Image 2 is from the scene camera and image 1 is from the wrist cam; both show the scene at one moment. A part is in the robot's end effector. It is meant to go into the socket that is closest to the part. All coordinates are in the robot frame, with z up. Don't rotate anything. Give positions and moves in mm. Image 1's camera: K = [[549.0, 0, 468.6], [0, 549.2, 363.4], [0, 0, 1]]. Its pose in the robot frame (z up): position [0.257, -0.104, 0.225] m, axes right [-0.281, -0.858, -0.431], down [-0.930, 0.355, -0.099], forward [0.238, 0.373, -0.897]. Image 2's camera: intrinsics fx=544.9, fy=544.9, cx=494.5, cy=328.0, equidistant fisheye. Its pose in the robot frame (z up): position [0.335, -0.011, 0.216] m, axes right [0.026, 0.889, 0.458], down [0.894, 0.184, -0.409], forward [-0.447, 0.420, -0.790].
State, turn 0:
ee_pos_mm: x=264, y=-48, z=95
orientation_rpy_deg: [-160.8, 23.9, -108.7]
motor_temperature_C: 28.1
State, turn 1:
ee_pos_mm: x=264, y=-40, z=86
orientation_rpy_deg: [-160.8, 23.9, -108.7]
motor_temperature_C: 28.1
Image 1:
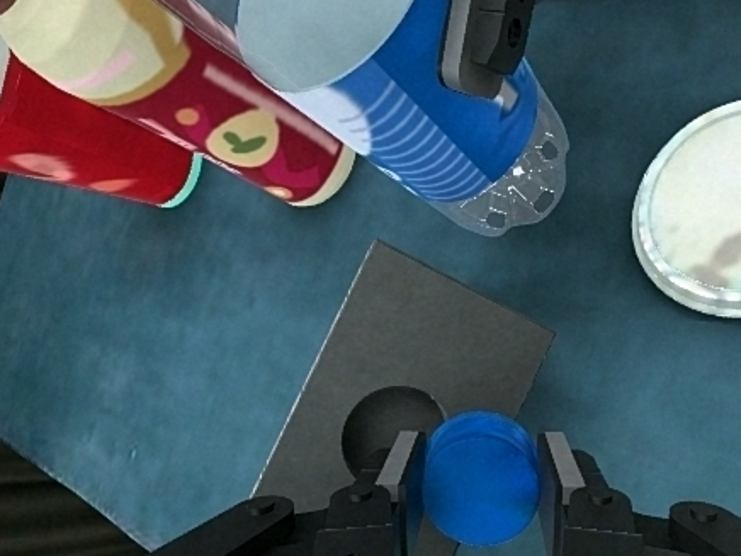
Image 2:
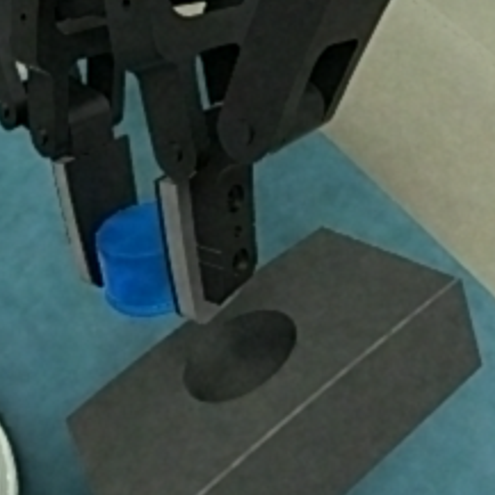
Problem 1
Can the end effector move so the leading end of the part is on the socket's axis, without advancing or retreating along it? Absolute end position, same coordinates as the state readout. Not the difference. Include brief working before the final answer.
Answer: Now at x=264, y=-40, z=86
Move by x=7, y=14, z=14
x: 264 + 7 = 271
y: -40 + 14 = -26
z: 86 + 14 = 100
=> x=271, y=-26, z=100
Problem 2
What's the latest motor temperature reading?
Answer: 28.1 C
